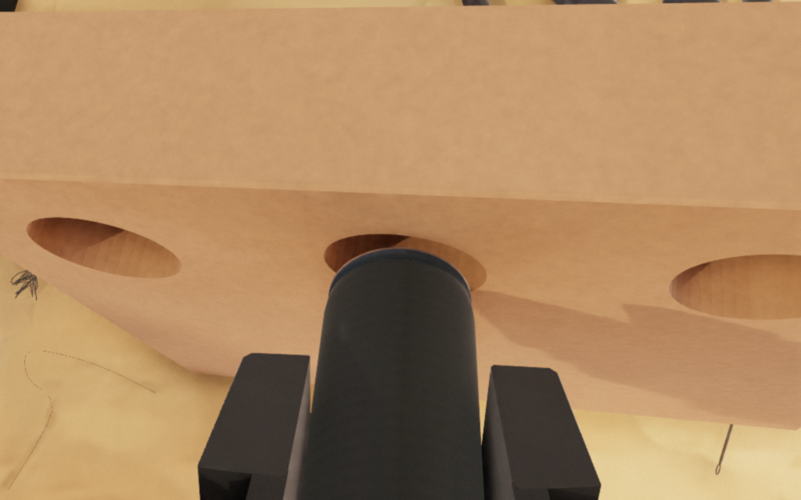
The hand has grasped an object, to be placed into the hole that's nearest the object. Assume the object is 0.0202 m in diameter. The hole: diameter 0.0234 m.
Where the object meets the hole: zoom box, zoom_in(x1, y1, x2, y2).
zoom_in(130, 10, 620, 500)
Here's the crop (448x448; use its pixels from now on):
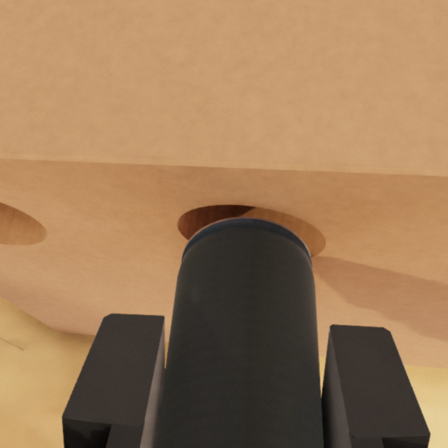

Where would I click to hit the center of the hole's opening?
[251, 236]

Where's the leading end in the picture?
[246, 262]

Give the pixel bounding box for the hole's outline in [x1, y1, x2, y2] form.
[177, 204, 326, 262]

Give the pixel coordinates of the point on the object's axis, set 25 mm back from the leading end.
[240, 409]

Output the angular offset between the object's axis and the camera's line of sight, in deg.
48 degrees

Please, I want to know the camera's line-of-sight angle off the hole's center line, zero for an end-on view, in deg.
69 degrees

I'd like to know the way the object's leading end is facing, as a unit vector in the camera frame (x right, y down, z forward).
[0.03, -0.70, 0.72]

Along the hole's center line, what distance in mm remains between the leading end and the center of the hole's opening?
5 mm

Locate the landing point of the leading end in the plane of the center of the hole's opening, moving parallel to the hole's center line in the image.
[251, 231]

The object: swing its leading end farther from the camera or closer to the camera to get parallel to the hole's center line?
closer

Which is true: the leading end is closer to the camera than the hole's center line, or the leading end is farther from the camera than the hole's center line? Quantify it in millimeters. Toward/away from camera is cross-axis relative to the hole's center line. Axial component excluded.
closer, 2 mm

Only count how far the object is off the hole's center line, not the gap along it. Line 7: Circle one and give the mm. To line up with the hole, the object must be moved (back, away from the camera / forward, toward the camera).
Back, away from the camera, 2 mm

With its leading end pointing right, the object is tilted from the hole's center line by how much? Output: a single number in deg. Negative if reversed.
-4

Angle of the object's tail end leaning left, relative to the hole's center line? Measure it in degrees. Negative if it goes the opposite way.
-4
